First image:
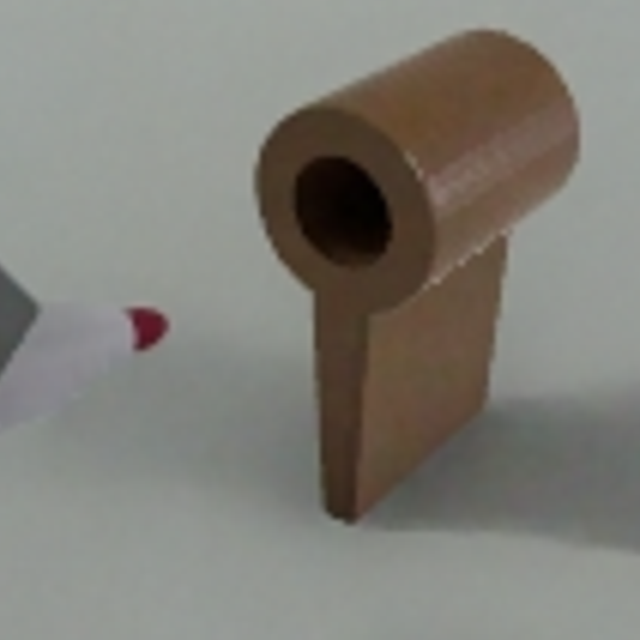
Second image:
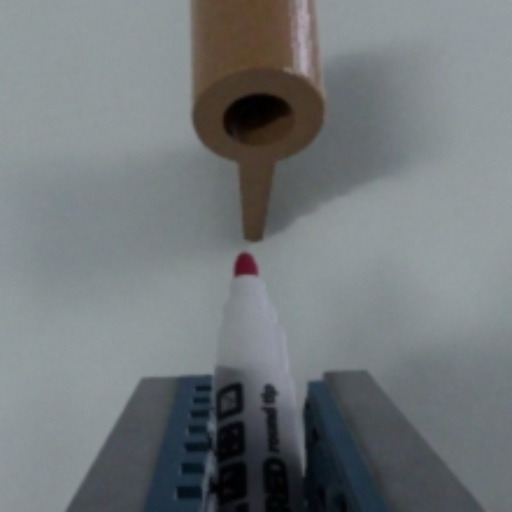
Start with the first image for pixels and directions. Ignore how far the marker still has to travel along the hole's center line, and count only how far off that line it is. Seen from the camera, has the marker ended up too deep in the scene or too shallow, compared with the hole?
Too deep
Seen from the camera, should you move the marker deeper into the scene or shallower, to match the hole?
Shallower
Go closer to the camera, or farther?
Closer.
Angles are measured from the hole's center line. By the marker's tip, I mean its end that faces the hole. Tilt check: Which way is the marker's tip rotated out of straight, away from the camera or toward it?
The tip is rotated 11° away from the camera.
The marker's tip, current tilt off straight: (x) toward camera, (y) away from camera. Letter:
y
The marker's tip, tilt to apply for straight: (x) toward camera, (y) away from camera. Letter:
x
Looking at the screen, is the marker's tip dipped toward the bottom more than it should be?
Yes
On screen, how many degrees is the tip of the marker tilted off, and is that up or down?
12°, down
